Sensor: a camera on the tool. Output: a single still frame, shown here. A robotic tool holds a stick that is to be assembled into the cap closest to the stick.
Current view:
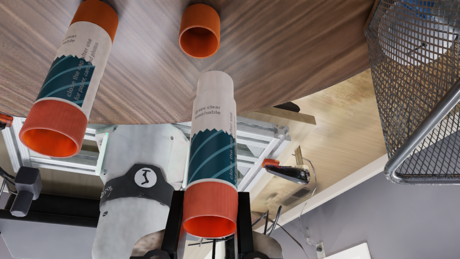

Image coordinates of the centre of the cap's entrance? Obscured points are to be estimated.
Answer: (199, 42)
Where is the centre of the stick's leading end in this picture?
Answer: (215, 80)
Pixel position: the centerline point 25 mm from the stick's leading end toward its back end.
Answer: (214, 107)
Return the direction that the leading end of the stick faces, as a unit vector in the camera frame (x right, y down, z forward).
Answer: [0.00, -0.77, 0.64]
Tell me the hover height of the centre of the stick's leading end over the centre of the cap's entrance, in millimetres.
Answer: 12.4
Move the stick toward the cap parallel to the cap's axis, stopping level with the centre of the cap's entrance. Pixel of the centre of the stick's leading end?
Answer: (216, 67)
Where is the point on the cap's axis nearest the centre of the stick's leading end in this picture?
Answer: (198, 56)
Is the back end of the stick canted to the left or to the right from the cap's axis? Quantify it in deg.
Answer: 0.7° left
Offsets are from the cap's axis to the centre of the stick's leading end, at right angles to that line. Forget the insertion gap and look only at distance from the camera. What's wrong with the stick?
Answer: Too far from the camera.
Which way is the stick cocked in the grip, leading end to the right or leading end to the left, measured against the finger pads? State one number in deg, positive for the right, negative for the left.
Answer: -0.3
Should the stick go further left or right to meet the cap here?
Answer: left
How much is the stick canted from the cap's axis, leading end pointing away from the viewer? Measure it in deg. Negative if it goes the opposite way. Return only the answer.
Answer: 3.7
